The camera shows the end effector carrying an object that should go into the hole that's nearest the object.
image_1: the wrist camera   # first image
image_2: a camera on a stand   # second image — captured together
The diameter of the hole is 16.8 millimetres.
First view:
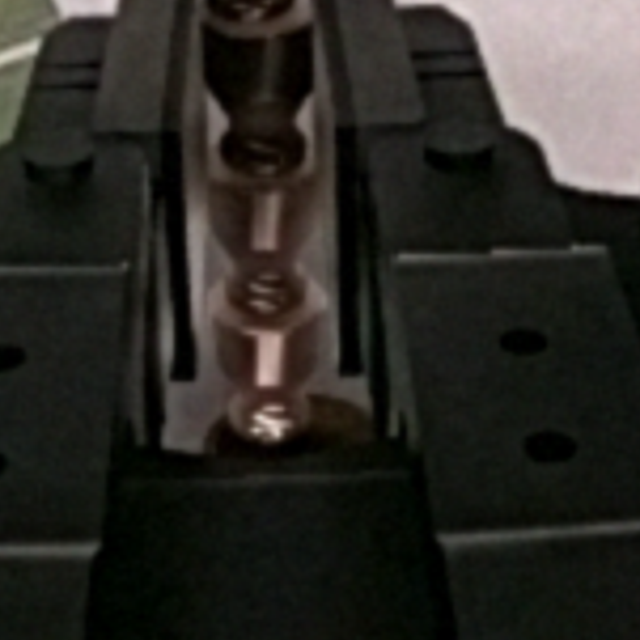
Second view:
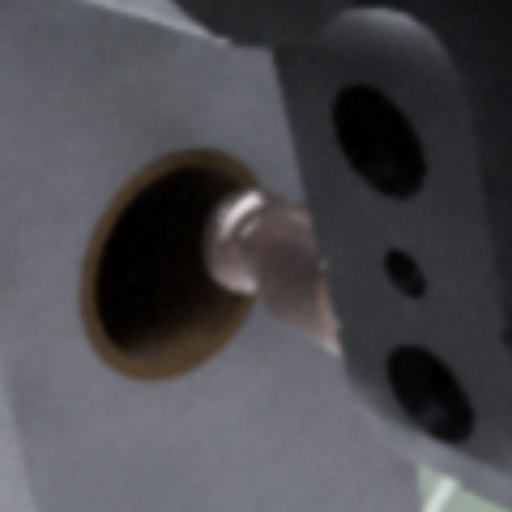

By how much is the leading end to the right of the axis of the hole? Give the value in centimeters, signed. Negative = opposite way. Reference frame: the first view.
-0.25
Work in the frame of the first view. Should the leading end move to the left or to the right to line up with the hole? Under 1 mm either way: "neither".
right
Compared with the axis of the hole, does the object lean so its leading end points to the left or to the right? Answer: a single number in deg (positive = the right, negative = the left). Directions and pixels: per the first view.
-1
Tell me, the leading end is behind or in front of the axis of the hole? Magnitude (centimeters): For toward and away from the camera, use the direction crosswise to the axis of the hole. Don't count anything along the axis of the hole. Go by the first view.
in front, 0.34 cm
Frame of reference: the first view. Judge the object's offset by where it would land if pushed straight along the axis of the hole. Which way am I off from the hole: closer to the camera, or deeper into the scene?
Closer to the camera.
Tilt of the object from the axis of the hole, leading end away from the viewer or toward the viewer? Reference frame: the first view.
away
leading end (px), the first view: [270, 421]
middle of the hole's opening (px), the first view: [295, 444]
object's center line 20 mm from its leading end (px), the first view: [264, 262]
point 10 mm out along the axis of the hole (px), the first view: [291, 367]
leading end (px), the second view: [239, 235]
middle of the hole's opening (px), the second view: [180, 265]
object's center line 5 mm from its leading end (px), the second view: [281, 250]
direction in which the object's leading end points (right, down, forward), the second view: [-0.75, -0.23, 0.62]
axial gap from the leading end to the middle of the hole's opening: 0.55 cm
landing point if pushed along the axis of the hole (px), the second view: [194, 216]
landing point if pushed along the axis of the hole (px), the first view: [273, 464]
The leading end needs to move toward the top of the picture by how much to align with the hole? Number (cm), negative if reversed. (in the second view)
-0.41
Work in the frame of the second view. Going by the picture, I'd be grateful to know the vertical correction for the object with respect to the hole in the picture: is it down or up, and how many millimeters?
Down, 4.1 mm
